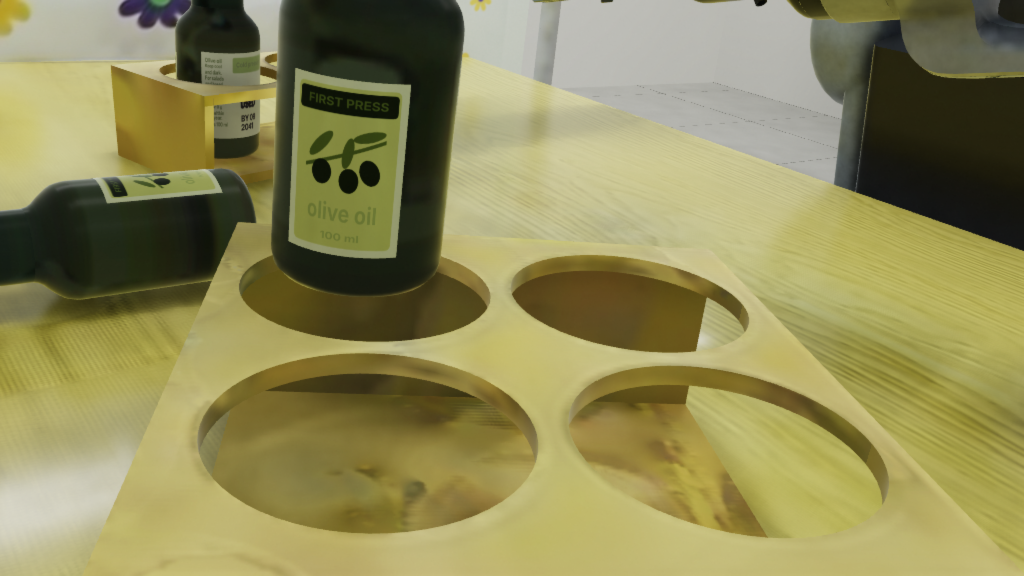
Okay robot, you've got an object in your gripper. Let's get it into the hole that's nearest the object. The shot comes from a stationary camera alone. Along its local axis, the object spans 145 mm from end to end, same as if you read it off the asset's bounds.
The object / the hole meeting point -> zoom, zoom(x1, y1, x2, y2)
zoom(80, 0, 640, 560)
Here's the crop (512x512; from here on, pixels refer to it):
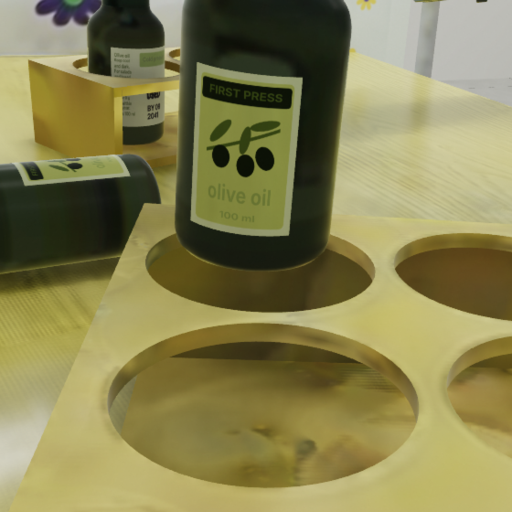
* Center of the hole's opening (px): [262, 262]
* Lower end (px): [252, 245]
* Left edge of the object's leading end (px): [180, 240]
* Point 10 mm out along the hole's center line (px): [264, 231]
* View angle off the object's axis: 67°
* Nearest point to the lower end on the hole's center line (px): [263, 253]
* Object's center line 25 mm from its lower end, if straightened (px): [255, 168]
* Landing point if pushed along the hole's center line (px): [251, 254]
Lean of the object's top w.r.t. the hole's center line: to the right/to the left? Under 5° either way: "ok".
ok
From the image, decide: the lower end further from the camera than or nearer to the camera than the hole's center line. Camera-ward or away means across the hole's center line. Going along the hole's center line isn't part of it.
Further
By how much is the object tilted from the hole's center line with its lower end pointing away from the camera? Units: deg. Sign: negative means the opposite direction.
1
